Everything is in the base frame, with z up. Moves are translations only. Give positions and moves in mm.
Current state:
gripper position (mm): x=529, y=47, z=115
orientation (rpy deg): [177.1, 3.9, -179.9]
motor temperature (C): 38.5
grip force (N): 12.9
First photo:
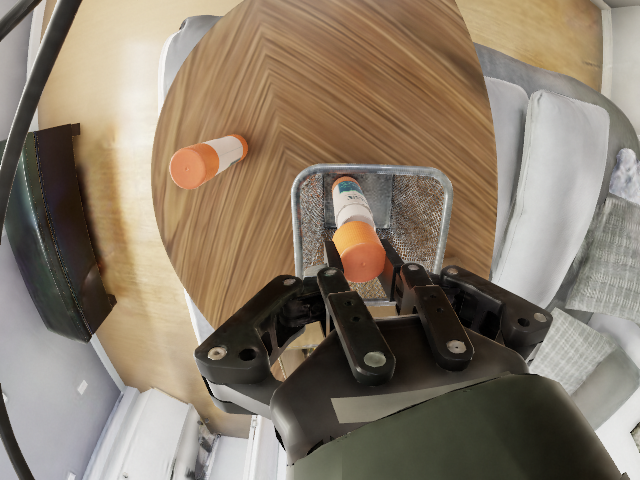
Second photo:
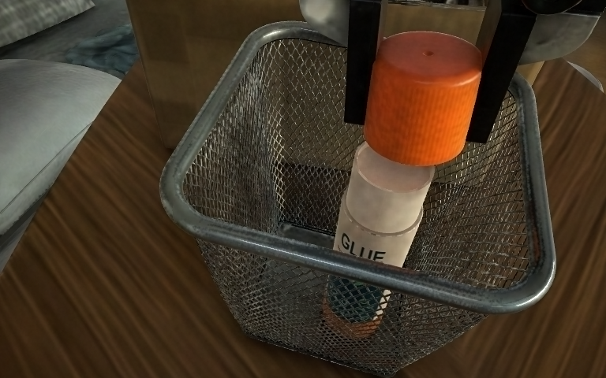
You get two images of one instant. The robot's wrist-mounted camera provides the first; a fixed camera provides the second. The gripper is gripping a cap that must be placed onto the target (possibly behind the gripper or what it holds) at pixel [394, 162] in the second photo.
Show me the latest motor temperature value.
38.5 C
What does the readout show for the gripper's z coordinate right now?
115 mm
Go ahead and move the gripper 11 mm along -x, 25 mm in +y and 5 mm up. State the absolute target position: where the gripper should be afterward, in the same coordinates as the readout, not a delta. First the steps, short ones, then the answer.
Now at x=529, y=47, z=115
Move by x=-11, y=25, z=5
x: 529 - 11 = 518
y: 47 + 25 = 72
z: 115 + 5 = 120
=> x=518, y=72, z=120
